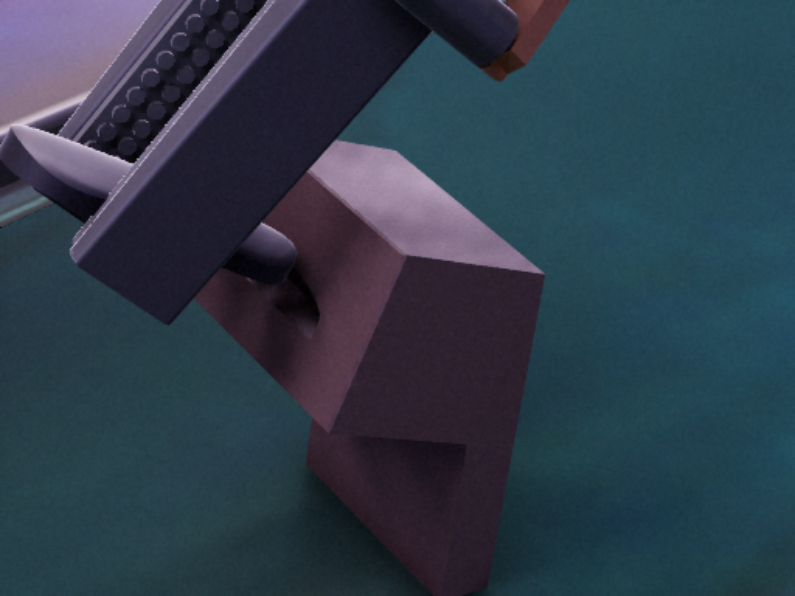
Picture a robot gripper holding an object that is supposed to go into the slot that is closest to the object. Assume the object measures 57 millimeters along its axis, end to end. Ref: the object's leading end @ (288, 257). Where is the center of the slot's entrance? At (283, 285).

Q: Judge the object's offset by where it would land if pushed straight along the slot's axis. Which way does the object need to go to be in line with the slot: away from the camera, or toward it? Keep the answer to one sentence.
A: It needs to go away from the camera.
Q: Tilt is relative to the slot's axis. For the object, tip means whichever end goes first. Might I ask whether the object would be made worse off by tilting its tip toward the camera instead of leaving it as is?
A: Yes
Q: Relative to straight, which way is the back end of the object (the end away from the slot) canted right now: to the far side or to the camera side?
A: Far side
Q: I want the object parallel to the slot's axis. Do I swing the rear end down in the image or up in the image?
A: down
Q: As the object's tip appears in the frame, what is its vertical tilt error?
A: Tip tilted down
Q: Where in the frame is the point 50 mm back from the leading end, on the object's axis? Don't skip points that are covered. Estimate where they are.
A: (43, 158)
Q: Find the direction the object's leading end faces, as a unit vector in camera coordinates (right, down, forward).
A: [0.80, 0.33, 0.50]
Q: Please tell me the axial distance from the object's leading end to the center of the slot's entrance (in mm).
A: 1.1 mm
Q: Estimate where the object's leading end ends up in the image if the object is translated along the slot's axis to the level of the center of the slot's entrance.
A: (293, 258)
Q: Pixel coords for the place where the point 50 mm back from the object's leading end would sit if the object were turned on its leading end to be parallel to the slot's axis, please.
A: (52, 226)
